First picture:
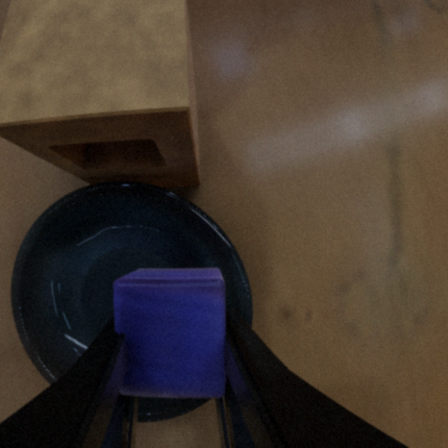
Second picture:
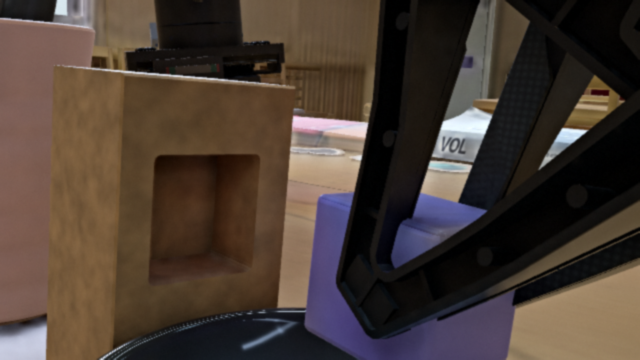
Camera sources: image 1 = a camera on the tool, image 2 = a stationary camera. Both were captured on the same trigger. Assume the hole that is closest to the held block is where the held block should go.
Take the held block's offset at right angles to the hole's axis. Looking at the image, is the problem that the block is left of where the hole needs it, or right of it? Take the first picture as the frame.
It's right of it.
